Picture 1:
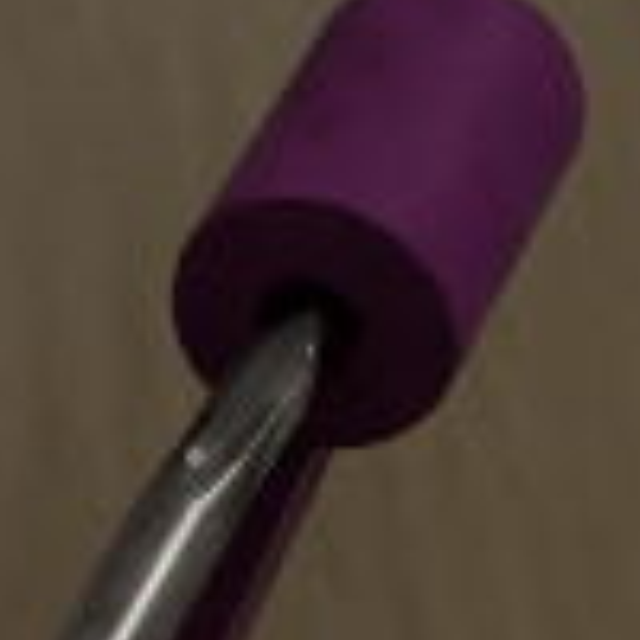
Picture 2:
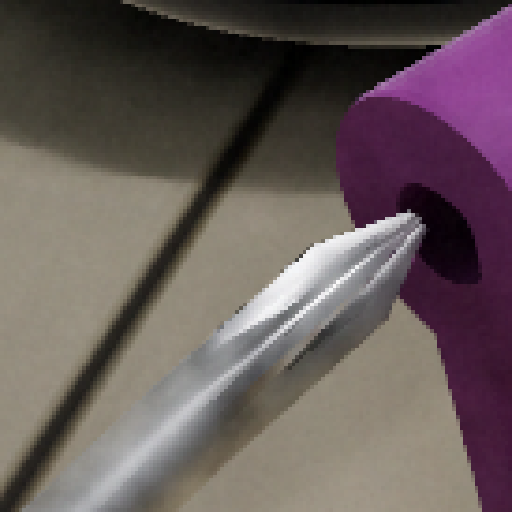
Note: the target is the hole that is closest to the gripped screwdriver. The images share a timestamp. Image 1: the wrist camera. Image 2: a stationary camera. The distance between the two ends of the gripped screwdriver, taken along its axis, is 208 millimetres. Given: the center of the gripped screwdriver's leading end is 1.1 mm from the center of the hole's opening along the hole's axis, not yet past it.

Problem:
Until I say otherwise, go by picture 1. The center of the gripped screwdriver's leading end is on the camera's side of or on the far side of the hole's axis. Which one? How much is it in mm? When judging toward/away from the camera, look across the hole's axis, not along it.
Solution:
1.6 mm to the camera's side
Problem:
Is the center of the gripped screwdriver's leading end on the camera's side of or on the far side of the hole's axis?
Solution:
Camera's side
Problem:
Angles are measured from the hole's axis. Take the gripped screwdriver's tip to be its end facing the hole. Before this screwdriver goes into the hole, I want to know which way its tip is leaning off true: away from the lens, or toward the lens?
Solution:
Toward the lens
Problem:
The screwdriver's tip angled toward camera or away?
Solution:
toward
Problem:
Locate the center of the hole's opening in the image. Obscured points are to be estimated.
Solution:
(310, 326)
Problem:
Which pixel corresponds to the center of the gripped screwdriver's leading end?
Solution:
(312, 316)
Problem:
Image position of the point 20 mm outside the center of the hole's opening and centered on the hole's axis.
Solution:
(185, 540)
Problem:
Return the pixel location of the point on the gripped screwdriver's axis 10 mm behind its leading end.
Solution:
(235, 448)
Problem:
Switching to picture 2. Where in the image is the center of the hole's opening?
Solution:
(439, 235)
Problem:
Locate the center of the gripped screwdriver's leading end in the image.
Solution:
(417, 220)
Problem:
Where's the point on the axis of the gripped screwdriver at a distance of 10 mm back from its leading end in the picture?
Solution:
(282, 347)
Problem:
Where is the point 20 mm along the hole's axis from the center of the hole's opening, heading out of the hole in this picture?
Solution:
(140, 427)
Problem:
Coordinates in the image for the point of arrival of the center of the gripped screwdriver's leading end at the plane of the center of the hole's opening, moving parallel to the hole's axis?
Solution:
(433, 210)
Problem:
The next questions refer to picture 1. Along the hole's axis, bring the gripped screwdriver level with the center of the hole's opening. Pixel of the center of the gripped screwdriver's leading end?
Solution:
(319, 305)
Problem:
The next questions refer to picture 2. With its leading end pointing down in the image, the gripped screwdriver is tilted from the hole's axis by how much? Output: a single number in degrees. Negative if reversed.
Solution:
-10.3
